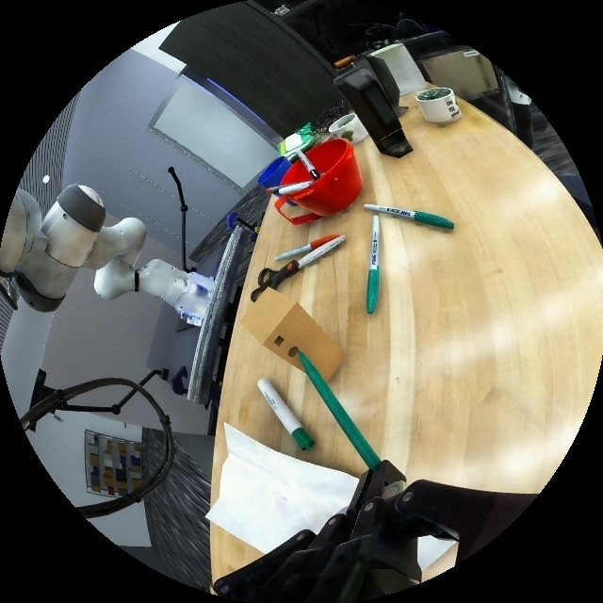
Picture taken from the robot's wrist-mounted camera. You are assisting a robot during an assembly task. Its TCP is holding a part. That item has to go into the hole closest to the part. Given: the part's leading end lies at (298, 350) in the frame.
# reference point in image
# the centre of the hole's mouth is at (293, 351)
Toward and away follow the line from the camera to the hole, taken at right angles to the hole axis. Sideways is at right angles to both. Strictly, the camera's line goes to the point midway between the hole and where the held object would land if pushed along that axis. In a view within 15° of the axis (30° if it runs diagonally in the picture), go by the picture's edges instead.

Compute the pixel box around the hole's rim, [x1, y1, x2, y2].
[288, 346, 298, 357]
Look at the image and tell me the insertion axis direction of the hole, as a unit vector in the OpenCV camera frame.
[-0.60, -0.30, 0.74]
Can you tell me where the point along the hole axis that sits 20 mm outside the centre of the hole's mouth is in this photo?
(308, 363)
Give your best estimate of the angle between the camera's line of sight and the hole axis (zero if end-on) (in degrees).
48°
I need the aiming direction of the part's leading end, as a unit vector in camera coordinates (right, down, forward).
[-0.43, -0.51, 0.74]
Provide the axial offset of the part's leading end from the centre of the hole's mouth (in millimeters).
2.8 mm
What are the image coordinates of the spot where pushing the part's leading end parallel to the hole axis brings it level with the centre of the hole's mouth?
(296, 348)
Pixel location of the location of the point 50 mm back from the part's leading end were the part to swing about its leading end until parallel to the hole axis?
(342, 383)
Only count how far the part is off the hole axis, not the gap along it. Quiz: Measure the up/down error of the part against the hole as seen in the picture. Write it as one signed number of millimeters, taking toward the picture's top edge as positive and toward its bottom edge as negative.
+3.5 mm
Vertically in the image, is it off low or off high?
High
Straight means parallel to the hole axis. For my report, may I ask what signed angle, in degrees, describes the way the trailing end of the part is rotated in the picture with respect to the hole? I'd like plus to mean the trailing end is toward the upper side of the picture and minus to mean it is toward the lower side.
-16°
